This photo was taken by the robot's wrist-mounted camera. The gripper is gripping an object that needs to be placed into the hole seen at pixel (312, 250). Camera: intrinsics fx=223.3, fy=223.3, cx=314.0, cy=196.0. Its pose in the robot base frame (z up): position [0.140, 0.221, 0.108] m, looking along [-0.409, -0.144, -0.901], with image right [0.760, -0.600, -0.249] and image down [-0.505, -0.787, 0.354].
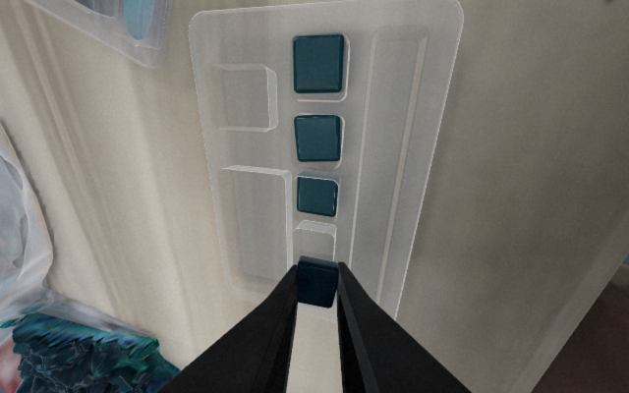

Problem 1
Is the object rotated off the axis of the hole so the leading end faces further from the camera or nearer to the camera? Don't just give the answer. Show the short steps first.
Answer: Leading end at (315, 276)
10 mm back along its center line: (315, 286)
If it were straight, that would be at (310, 290)
The difference has a component of 4.8 px nearer to the camera
At about 1.62 px/mm, that's 4.8 / 1.62 = 3.0 mm
Its back end leans asin(3.0 / 10) = 17° that way, so its leading end points further from the camera
Final answer: further
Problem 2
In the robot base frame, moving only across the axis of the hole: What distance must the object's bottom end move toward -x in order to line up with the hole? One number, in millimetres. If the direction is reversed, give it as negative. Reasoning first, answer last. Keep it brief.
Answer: Move to the right ≈ -6.2 mm, along [0.56, -0.83, 0.00]
Move further from the camera ≈ -8.1 mm, along [-0.83, -0.56, 0.00]
x: -6.2 × 0.56 + -8.1 × -0.83 = 3.3 mm
Final answer: -3.3
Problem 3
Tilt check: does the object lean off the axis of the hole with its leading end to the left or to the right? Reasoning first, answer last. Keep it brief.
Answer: Leading end at (315, 276)
10 mm back along its center line: (315, 286)
If it were straight, that would be at (310, 290)
The difference has a component of 3.3 px to the right
At about 2.2 px/mm, that's 3.3 / 2.2 = 1.5 mm
Its back end leans asin(1.5 / 10) = 9° that way, so its leading end points to the left
Final answer: left
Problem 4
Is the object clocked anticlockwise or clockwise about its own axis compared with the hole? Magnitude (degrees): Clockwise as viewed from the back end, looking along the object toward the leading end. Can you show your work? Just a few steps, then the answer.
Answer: Across its leading end, its midline runs from (295, 272) to (335, 280)
Matched to the hole, that would run from (295, 274) to (335, 277)
So it's rolled about 8° clockwise
Final answer: clockwise, 8°
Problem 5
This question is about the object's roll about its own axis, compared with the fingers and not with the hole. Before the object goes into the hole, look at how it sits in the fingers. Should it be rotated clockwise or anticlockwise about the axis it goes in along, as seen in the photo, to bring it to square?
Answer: It should be rotated anticlockwise.
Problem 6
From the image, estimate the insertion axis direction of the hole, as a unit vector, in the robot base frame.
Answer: [0.00, 0.00, -1.00]
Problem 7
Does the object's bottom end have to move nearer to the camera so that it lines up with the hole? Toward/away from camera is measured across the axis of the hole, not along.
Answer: yes
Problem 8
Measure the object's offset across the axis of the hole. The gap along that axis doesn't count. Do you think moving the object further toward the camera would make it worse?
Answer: No
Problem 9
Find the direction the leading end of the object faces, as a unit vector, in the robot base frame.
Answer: [-0.33, -0.04, -0.94]
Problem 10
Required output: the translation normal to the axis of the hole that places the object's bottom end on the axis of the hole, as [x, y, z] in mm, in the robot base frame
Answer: [3.3, 9.7, 0.0]
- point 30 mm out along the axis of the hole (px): (293, 293)
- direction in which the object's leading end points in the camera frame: [0.01, -0.14, 0.99]
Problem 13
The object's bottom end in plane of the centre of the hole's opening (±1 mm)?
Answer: no
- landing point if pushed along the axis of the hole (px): (318, 266)
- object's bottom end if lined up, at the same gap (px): (308, 259)
